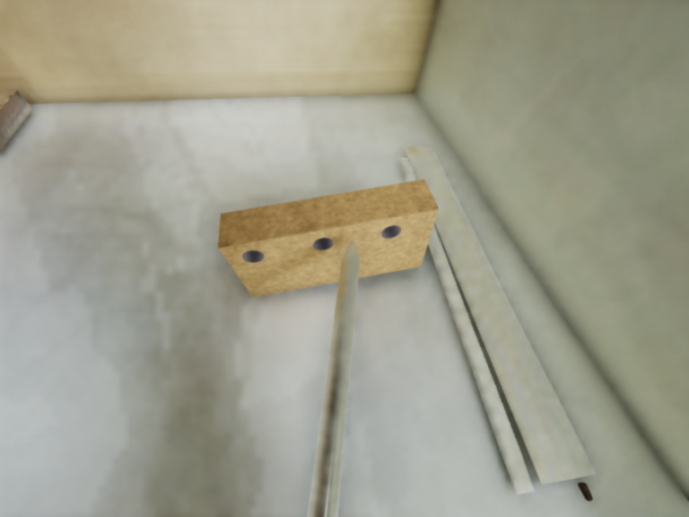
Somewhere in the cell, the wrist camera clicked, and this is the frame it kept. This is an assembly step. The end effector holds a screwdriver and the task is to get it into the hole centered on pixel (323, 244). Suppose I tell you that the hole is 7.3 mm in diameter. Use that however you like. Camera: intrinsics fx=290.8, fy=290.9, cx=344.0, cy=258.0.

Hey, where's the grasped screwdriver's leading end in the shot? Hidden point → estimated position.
(352, 243)

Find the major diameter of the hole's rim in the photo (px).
19 px

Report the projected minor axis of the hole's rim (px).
11 px

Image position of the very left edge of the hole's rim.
(314, 246)

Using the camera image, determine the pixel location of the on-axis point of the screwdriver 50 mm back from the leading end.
(337, 392)

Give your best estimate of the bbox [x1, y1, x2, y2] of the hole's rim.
[313, 238, 332, 249]

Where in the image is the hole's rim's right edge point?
(332, 242)

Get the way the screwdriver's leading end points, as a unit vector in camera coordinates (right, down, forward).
[0.10, -0.81, 0.58]

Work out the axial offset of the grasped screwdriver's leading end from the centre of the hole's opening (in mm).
6.8 mm

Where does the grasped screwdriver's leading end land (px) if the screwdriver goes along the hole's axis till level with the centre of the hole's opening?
(349, 228)

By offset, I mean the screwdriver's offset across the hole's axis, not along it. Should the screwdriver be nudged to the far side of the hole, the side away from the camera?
Yes

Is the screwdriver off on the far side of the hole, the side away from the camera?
No

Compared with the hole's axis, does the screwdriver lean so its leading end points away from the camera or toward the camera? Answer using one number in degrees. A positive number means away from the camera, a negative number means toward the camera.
3

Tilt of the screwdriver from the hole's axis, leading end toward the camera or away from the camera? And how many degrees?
Away, 3 degrees

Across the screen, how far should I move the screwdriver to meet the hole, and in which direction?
10.8 mm to the left

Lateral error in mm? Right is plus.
10.8 mm

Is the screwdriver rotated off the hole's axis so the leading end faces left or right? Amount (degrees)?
Right, 16 degrees

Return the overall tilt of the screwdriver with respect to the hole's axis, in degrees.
16 degrees
